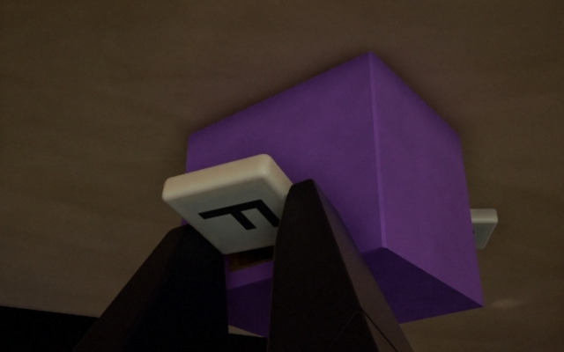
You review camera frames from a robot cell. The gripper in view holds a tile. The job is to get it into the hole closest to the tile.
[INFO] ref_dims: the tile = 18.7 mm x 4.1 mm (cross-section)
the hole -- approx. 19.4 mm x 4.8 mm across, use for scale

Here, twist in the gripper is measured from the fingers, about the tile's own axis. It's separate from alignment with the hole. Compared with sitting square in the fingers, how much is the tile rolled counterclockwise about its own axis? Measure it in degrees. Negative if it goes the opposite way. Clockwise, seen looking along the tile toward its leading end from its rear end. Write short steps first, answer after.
Across its leading end, its midline runs from (223, 247) to (322, 227)
Square in the fingers, that would run from (223, 254) to (322, 220)
So it's rolled about 9° clockwise
=> -9
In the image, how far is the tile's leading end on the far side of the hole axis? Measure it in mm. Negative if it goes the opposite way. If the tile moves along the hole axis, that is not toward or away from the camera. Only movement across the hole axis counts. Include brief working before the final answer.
Leading end at (271, 237), hole at (281, 241)
Gap along the axis ≈ 2.9 mm
Pushed straight in, it lands at (282, 243)
Its miss has a component of 1.8 px to the near side
Scale that way ≈ 4.26 px/mm
Offset = 1.8 / 4.26 = 0.4 mm
=> -0.4
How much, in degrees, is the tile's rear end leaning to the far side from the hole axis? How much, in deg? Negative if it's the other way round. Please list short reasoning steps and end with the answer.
Leading end at (271, 237)
10 mm back along its center line: (240, 205)
If it were straight, that would be at (230, 217)
The difference has a component of 2.6 px to the near side
At about 4.25 px/mm, that's 2.6 / 4.25 = 0.6 mm
Its rear end leans asin(0.6 / 10) = 3° that way, so its leading end points to the far side
=> -3
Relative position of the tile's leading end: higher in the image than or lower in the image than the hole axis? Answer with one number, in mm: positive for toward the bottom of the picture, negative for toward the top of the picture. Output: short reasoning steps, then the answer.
Leading end at (271, 237), hole at (281, 241)
Gap along the axis ≈ 2.9 mm
Pushed straight in, it lands at (282, 243)
Its miss has a component of 0.9 px toward the bottom of the picture
Scale that way ≈ 5.94 px/mm
Offset = 0.9 / 5.94 = 0.2 mm
=> 0.2
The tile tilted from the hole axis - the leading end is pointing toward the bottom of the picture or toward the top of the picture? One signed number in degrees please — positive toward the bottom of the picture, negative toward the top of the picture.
13
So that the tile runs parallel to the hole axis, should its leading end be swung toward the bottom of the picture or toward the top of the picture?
Up
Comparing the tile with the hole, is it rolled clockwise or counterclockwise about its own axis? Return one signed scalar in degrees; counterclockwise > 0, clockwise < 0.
0
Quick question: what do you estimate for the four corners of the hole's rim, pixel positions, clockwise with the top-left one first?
(238, 242), (327, 213), (328, 240), (237, 267)
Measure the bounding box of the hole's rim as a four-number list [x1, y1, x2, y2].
[237, 213, 328, 267]
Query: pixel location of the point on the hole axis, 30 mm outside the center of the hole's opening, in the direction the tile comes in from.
(146, 173)
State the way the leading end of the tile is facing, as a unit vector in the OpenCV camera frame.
[0.46, 0.56, 0.69]
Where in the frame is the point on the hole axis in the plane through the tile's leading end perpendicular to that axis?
(270, 235)
